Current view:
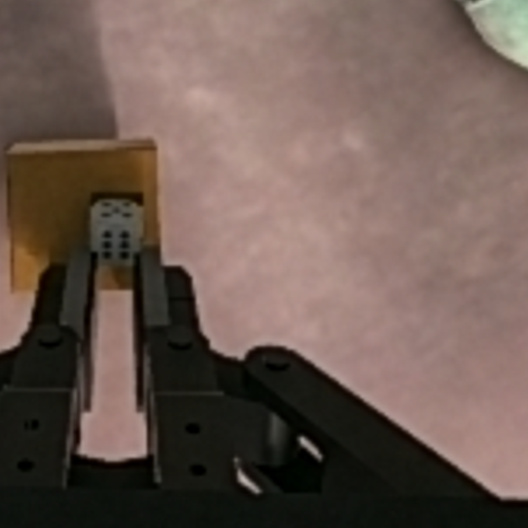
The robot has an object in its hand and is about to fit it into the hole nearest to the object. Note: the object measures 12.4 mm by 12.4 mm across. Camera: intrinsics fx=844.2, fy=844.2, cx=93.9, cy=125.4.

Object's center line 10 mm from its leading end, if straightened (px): (117, 229)
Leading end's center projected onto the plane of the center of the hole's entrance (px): (116, 218)
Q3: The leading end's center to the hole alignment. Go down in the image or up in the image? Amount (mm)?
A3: 0 mm
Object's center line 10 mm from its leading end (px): (116, 240)
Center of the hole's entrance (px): (116, 218)
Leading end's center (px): (116, 221)
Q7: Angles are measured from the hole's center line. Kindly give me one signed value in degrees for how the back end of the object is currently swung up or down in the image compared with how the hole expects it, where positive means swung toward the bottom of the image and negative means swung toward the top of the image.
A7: +16°
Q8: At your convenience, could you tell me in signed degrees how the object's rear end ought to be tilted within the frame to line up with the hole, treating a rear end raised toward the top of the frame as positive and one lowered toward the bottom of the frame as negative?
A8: +16°
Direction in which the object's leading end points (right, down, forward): [0.04, -0.35, 0.94]
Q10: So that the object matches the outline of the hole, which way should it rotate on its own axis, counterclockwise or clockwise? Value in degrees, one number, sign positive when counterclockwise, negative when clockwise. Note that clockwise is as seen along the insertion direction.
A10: 3
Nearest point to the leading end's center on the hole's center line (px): (117, 220)
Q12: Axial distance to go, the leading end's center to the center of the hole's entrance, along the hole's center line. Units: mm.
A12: Unclear when looking along the axis: about 0 to 8 mm. A look from the side would help.
